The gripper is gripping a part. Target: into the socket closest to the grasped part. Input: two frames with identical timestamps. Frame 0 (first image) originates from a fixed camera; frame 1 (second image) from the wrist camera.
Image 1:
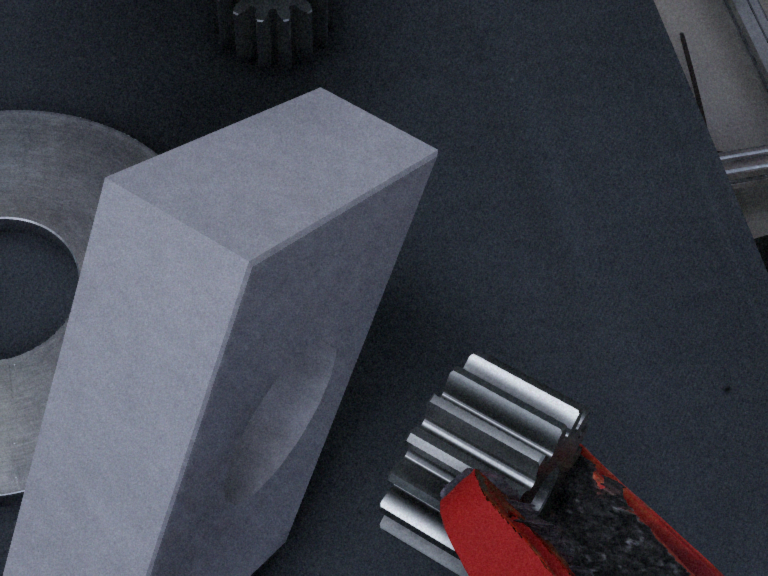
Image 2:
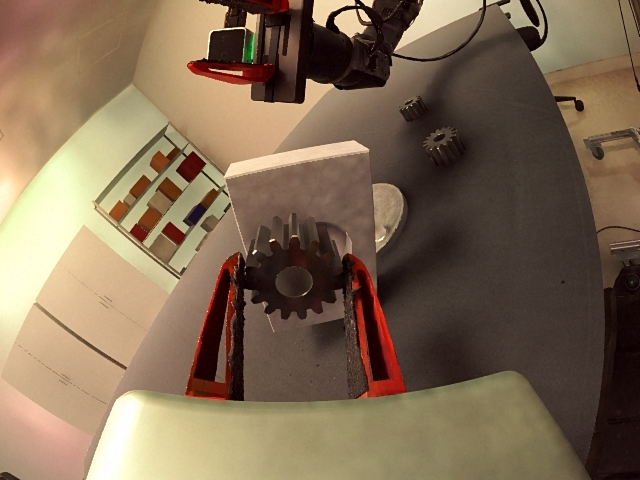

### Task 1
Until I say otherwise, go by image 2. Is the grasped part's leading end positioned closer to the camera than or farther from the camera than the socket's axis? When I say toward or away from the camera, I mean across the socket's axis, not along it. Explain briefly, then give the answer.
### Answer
Image 2: leading end at (292, 253), socket at (318, 253)
Image 1: leading end at (434, 441), socket at (282, 420)
Let g be the gap along the axis, d the offset away from image 2's camera, and s the offset to the right in image 2
s ≈ -14.1 mm
In image 2 it looks -3.6 mm out along the axis: 0.55 g + 0.84 d + 0.06 s = -3.6
In image 1 it looks 29.1 mm out along the axis: 0.96 g + 0.17 d + 0.21 s = 29.1
Solving: g = 38.4 mm, d = -28.4 mm
So: closer
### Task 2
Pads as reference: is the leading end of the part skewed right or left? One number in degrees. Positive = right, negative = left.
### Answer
0
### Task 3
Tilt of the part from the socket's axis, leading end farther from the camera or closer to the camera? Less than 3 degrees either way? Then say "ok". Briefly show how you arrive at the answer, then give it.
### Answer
Leading end at (292, 253)
20 mm back along its center line: (293, 275)
If it were straight, that would be at (296, 277)
The difference has a component of 2.5 px closer to the camera
At about 1.88 px/mm, that's 2.5 / 1.88 = 1.3 mm
Its tail end leans asin(1.3 / 20) = 4° that way, so its leading end points farther from the camera
So: farther
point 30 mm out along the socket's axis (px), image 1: (390, 487)
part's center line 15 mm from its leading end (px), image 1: (496, 477)
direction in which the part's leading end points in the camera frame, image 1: [-0.83, -0.44, 0.33]
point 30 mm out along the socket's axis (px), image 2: (327, 280)
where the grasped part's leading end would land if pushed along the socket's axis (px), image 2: (287, 220)
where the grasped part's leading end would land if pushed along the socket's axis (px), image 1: (282, 350)
